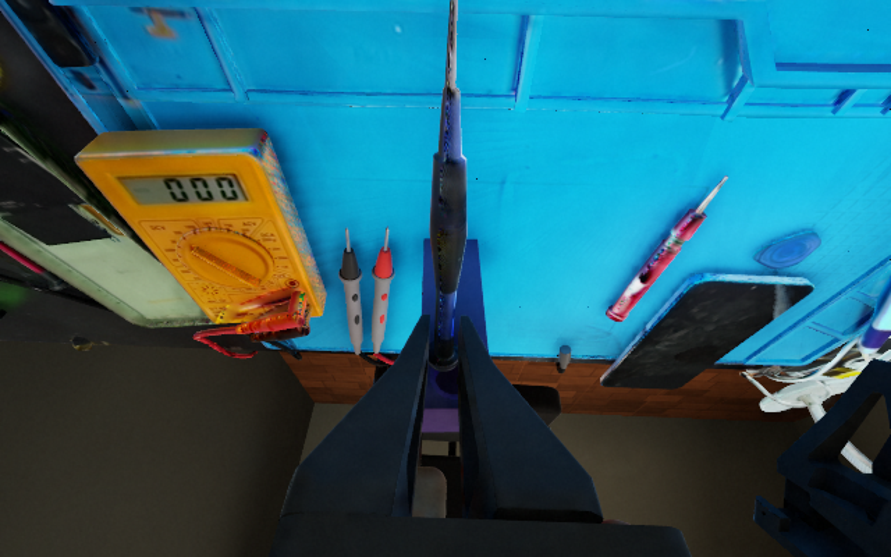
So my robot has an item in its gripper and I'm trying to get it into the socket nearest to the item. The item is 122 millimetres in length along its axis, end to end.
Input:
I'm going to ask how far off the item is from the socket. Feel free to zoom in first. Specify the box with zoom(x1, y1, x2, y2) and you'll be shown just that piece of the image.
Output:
zoom(350, 190, 560, 400)
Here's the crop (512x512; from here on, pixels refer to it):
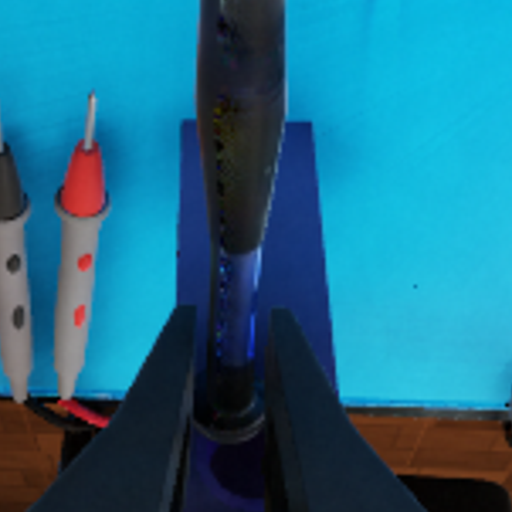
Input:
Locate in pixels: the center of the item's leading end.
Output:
(227, 411)
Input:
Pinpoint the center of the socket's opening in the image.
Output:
(255, 451)
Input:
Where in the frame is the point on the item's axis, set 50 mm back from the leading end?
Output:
(236, 169)
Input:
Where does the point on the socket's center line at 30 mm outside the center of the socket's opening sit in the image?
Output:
(263, 366)
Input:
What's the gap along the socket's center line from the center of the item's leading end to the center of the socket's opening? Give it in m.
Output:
0.0114 m
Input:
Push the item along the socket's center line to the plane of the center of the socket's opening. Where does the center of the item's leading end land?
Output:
(226, 441)
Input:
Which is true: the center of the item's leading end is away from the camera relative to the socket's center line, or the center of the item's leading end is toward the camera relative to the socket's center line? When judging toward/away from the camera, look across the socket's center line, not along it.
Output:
Away
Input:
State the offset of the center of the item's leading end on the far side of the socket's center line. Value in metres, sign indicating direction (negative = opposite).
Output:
0.0015
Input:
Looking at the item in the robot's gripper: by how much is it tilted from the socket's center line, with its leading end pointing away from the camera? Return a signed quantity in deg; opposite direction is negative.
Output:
-11
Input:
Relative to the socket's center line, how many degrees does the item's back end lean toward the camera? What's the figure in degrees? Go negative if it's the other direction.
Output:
-11
